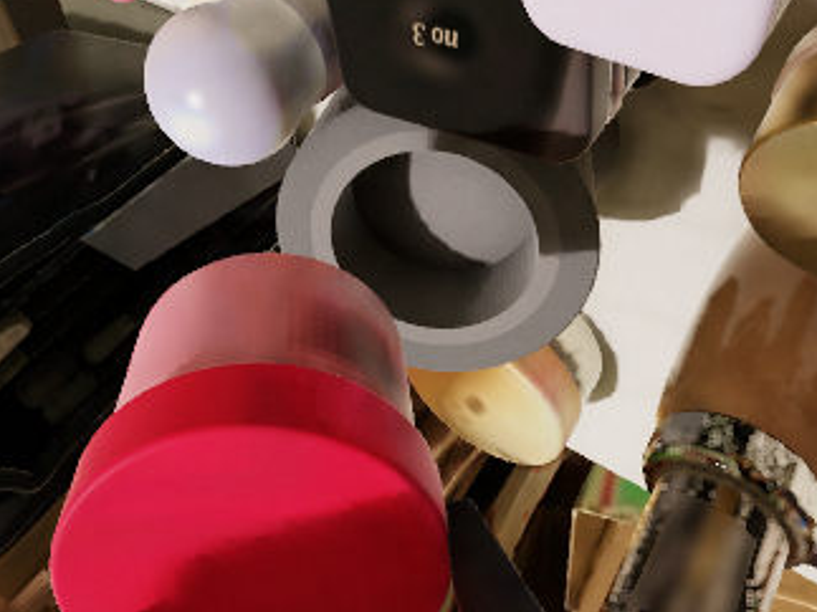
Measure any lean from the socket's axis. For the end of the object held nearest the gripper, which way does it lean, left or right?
right

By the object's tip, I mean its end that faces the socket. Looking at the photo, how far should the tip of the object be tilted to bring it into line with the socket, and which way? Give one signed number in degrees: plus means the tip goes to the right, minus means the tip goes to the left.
14°

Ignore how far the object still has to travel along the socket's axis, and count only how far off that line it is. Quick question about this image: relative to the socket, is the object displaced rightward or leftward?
It's displaced leftward.

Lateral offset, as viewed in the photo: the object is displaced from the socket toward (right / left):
Left

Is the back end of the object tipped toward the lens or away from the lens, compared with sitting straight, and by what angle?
Toward the lens, 5°

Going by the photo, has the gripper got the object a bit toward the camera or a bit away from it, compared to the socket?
A bit toward the camera, 4.5 mm.

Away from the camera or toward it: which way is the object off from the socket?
toward
